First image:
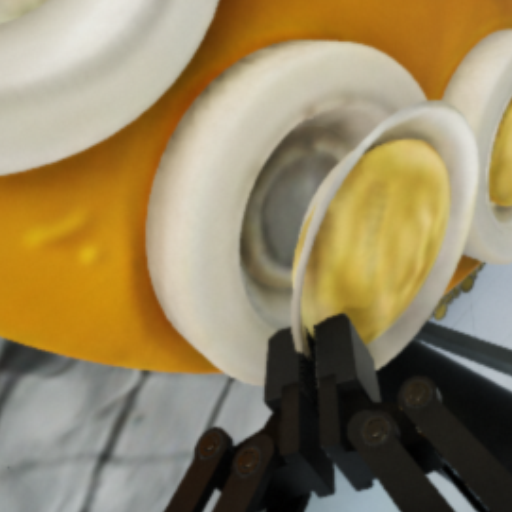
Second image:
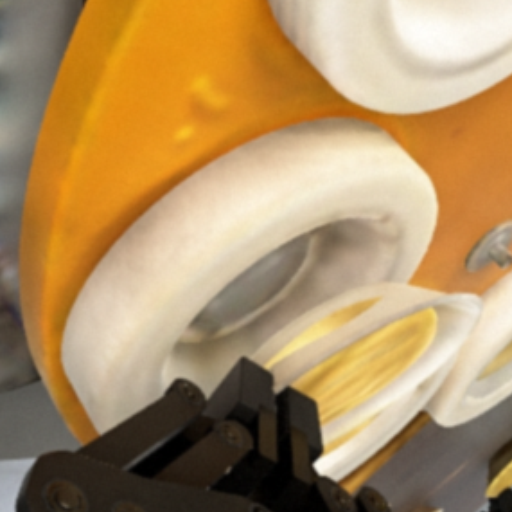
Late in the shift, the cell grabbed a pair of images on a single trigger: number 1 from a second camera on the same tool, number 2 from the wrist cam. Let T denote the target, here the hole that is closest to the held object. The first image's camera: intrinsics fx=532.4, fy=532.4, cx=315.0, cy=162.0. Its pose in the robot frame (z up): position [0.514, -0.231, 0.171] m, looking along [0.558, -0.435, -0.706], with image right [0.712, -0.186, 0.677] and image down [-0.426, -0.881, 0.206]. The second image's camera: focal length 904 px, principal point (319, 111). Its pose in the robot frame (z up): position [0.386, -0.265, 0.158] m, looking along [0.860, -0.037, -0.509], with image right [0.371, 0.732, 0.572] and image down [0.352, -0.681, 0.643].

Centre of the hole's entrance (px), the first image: (338, 221)
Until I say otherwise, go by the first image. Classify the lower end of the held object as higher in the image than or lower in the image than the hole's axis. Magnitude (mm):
Higher, 1.1 mm
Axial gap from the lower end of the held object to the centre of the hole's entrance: 12.6 mm
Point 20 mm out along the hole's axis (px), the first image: (391, 243)
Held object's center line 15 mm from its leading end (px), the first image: (403, 247)
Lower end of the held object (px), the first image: (358, 225)
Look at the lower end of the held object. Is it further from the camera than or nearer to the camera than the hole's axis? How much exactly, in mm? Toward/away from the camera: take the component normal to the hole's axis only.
Nearer, 6.6 mm
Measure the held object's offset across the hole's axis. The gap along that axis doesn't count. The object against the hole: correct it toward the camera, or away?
away
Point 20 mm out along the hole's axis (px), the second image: (328, 379)
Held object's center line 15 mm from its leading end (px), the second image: (352, 393)
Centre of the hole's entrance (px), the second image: (283, 317)
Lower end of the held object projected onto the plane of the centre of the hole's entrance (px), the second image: (292, 300)
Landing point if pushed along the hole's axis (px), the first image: (325, 212)
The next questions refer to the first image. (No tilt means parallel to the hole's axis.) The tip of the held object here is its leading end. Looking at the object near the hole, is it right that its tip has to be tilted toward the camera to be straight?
No
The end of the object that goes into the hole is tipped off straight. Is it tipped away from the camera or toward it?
toward
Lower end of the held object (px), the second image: (321, 339)
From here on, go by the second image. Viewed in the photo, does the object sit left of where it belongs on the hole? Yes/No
No
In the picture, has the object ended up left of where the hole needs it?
No
